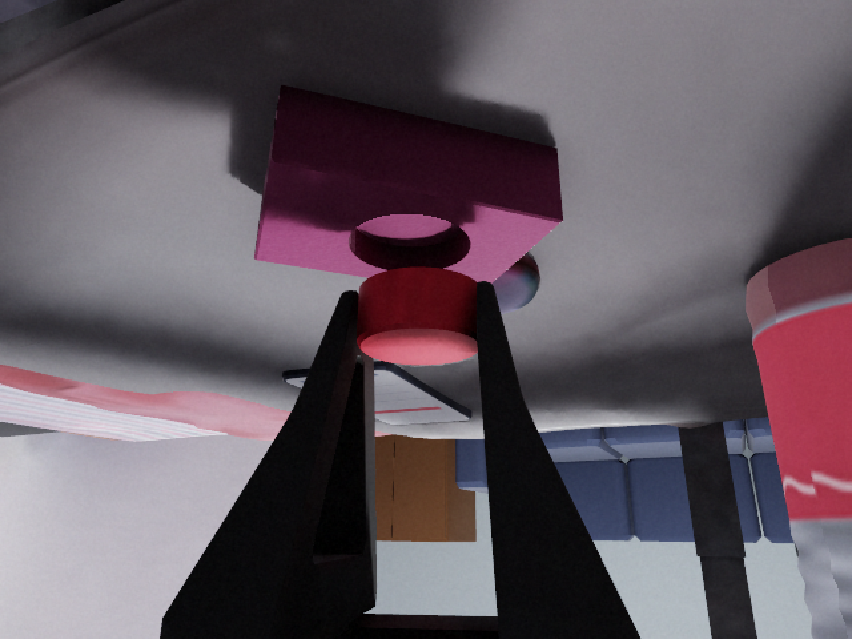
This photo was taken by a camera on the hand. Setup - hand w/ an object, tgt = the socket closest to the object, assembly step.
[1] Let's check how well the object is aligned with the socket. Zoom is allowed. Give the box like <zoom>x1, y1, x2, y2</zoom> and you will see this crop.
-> <zoom>300, 170, 540, 410</zoom>
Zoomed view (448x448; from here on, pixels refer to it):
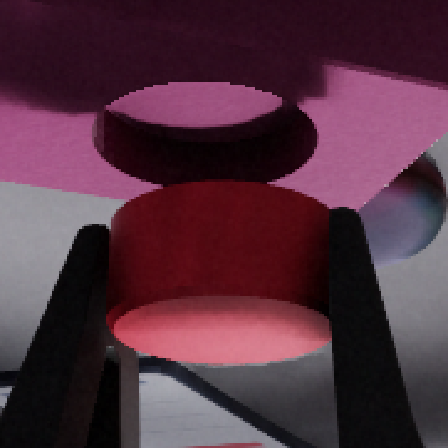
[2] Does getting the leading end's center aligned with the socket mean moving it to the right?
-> no
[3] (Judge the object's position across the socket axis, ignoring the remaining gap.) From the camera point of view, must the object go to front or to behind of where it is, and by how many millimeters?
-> To behind, 5 mm
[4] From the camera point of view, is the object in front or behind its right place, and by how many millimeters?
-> In front, 5 mm
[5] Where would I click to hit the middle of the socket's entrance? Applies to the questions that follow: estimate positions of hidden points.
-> (204, 141)
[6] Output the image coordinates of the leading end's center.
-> (225, 230)
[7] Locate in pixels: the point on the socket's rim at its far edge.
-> (204, 191)
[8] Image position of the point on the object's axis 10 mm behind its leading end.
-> (224, 303)
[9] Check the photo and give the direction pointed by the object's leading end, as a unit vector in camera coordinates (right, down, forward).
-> [0.00, -0.93, 0.36]
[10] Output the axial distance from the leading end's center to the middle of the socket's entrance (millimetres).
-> 16 mm
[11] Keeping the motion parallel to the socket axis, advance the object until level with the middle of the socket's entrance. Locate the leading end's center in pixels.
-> (226, 123)
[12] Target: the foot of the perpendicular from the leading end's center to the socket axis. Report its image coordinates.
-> (202, 246)
